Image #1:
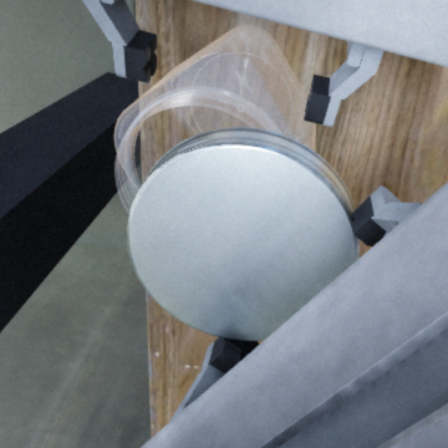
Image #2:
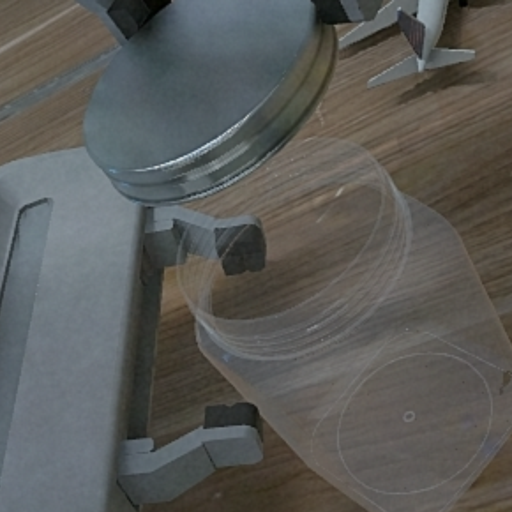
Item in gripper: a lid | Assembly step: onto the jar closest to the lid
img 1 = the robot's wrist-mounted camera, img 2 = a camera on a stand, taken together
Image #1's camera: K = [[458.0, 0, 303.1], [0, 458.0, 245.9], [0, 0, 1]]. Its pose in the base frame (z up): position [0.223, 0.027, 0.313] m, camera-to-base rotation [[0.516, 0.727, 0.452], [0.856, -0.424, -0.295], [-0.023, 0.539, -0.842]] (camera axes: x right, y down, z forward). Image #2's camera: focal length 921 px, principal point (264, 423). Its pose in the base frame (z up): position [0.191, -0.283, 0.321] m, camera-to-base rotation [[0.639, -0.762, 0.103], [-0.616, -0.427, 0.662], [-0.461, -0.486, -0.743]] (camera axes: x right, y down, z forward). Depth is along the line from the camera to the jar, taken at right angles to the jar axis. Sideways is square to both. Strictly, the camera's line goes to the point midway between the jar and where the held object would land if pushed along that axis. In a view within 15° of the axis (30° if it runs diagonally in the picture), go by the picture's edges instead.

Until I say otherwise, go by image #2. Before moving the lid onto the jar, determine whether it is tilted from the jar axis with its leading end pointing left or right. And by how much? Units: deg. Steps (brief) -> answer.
Leading end at (217, 101)
10 mm back along its center line: (200, 77)
If it were straight, that would be at (200, 76)
The difference has a component of 0.7 px left
At about 3.33 px/mm, that's 0.7 / 3.33 = 0.2 mm
Its tail end leans asin(0.2 / 10) = 1° that way, so its leading end points right
So: right, 1 degree

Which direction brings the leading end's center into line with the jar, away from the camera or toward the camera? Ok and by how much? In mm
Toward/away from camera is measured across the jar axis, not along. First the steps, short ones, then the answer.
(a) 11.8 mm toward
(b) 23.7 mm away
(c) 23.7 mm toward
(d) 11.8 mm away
Image #2: leading end at (217, 101), jar at (275, 225)
Image #1: leading end at (247, 234), jar at (201, 189)
Let g be the gap along the axis, d the offset away from image #2's camera, and s the offset to the right in image #2
s ≈ 6.9 mm
In image #2 it looks 41.5 mm out along the axis: 0.78 g + 0.63 d - 0.01 s = 41.5
In image #1 it looks 7.8 mm out along the axis: 0.48 g - 0.56 d + 0.68 s = 7.8
Solving: g = 34.1 mm, d = 23.7 mm
So: c

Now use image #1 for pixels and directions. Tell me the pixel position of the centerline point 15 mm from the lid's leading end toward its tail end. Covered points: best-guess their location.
(242, 255)

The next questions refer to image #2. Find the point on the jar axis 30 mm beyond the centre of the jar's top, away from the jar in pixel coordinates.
(230, 161)

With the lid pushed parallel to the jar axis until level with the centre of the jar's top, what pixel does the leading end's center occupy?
(267, 176)

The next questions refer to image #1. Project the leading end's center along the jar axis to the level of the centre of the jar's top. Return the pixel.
(257, 195)
